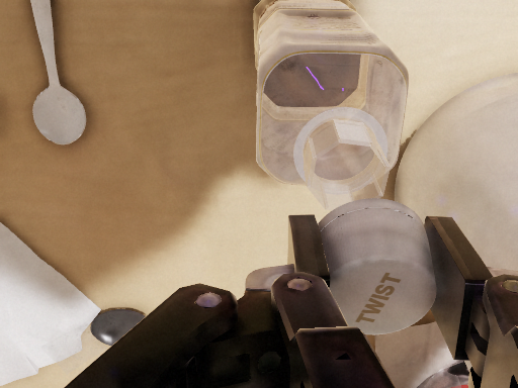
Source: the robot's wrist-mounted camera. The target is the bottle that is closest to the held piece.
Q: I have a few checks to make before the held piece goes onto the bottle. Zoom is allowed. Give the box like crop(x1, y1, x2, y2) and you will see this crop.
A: crop(230, 50, 500, 320)
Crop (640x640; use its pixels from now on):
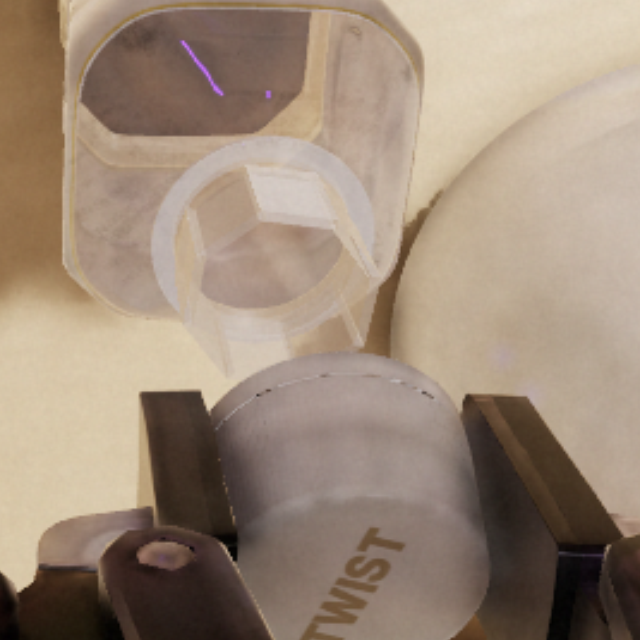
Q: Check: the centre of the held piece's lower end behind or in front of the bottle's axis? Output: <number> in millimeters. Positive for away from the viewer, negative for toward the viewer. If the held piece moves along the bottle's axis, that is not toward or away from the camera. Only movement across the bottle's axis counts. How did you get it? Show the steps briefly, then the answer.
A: Leading end at (327, 455), bottle at (281, 302)
Gap along the axis ≈ 26.6 mm
Pushed straight on, it lands at (295, 354)
Its miss has a component of 54.4 px away from the viewer
Scale that way ≈ 6.58 px/mm
Offset = 54.4 / 6.58 = 8.3 mm
Answer: 8.3
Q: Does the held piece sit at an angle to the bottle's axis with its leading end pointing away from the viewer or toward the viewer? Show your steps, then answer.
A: Leading end at (327, 455)
20 mm back along its center line: (351, 581)
If it were straight, that would be at (358, 552)
The difference has a component of 27.9 px away from the viewer
At about 7.58 px/mm, that's 27.9 / 7.58 = 3.7 mm
Its tail end leans asin(3.7 / 20) = 11° that way, so its leading end points toward the viewer
Answer: toward
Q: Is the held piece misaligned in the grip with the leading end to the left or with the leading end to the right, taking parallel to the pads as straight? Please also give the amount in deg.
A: 0 deg
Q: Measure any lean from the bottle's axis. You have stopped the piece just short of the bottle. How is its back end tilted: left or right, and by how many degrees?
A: Left, 5°
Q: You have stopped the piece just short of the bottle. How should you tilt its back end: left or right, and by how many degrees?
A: Right, 5°
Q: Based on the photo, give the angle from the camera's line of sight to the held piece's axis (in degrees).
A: 43 deg
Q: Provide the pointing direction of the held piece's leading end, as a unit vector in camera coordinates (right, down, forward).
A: [0.01, -0.62, 0.79]
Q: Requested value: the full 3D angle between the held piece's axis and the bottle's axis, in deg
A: 12 deg
